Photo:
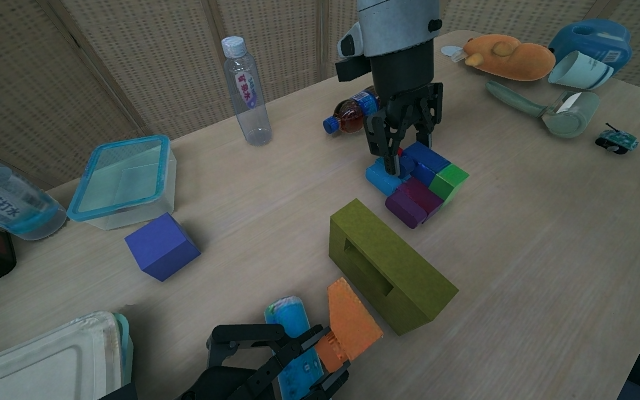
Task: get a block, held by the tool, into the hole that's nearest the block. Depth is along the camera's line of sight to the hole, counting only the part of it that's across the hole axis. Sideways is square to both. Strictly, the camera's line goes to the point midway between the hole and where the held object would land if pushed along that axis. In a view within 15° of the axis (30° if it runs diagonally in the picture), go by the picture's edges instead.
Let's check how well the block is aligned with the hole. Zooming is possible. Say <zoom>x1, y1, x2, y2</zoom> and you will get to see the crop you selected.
<zoom>290, 210, 470, 390</zoom>
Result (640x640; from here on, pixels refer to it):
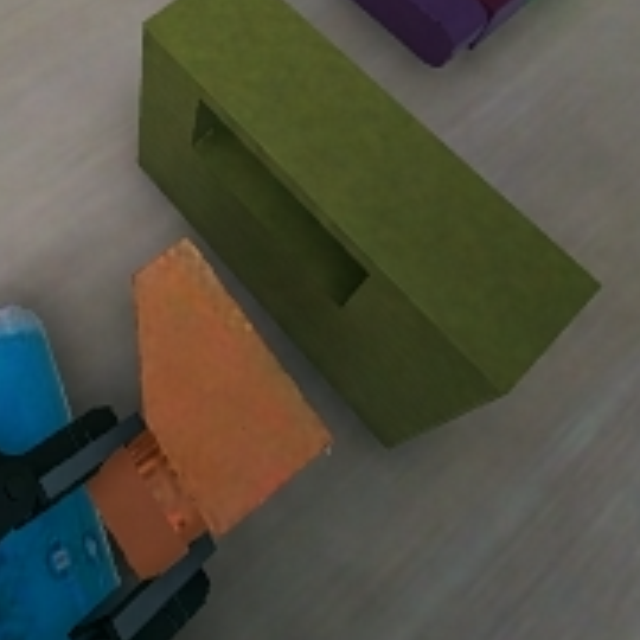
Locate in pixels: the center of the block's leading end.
[251, 335]
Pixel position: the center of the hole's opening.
[269, 202]
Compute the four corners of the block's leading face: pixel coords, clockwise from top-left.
[186, 234], [336, 439], [315, 435], [183, 251]
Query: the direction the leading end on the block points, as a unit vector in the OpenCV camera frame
[0.82, -0.53, 0.22]
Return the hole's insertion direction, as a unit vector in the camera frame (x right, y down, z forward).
[0.78, -0.51, 0.36]
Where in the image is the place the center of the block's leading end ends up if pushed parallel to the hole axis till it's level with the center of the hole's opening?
[317, 274]
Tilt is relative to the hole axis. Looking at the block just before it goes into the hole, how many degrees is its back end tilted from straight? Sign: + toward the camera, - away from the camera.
-7°
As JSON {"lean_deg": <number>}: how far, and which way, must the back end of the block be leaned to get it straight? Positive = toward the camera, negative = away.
{"lean_deg": 7}
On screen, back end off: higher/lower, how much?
Higher, 3°
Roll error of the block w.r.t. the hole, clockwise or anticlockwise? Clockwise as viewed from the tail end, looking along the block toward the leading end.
clockwise
